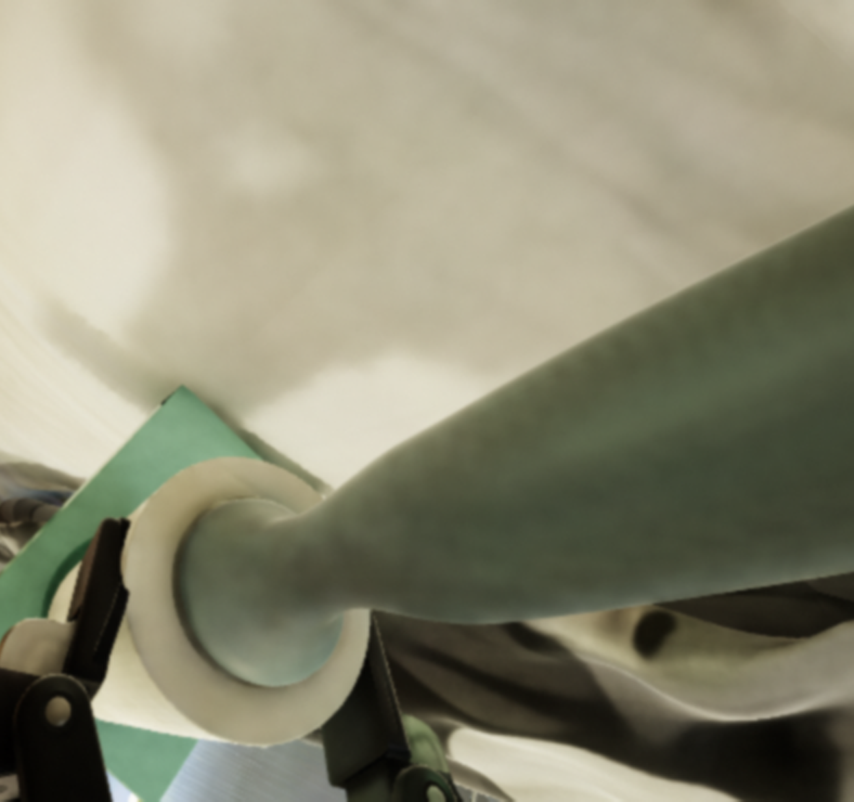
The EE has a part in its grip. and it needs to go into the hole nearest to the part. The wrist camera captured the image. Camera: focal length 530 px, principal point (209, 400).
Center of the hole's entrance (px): (124, 611)
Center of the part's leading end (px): (130, 627)
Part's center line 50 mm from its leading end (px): (178, 611)
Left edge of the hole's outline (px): (41, 614)
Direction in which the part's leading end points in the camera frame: [-0.41, 0.44, 0.80]

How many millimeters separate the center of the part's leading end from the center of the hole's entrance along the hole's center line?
Unclear when looking along the axis: probably 1 to 25 mm. A side view would settle it.
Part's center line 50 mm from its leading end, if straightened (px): (170, 647)
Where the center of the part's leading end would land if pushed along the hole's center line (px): (125, 624)
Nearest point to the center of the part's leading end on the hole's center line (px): (129, 612)

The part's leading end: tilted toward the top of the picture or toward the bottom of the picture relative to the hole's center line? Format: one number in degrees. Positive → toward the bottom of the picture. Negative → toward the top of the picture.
11

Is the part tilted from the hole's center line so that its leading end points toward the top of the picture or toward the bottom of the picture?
Down

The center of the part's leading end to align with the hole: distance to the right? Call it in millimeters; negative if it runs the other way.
-0.7

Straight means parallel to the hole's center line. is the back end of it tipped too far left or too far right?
right

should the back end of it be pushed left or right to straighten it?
left

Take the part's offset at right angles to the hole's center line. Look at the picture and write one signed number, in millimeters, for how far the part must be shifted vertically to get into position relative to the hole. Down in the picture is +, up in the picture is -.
-5.1 mm

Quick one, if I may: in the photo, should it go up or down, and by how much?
Up, 5.1 mm
